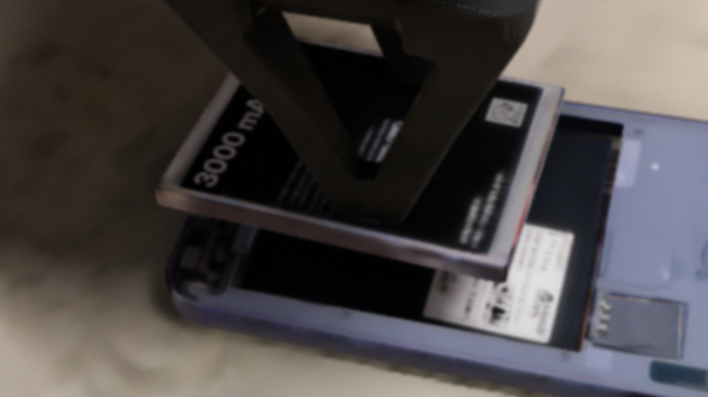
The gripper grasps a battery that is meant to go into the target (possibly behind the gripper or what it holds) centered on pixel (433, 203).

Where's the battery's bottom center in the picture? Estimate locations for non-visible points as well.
(367, 151)
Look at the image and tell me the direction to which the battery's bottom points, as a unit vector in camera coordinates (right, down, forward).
[0.02, 0.71, 0.70]
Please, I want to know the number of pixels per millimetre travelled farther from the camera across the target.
3.4
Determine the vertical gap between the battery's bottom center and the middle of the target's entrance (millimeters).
12
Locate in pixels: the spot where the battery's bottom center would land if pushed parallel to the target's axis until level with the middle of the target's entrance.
(370, 183)
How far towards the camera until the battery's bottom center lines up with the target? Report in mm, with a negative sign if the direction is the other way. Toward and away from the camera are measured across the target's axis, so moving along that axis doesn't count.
7
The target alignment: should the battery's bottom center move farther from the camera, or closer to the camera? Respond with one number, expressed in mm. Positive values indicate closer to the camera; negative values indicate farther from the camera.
7
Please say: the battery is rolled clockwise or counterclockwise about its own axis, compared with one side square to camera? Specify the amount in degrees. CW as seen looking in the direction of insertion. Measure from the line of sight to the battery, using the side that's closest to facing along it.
17° clockwise
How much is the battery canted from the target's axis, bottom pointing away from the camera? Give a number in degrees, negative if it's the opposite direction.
-8
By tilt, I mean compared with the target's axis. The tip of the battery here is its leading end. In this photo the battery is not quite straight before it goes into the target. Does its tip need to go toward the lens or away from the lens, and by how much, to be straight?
Away from the lens, 8°
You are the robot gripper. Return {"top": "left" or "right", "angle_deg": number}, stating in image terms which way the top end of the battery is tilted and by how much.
{"top": "right", "angle_deg": 4}
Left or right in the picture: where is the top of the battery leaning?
Right
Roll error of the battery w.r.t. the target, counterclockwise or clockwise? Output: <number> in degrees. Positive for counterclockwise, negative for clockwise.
-2
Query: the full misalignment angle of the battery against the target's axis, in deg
9
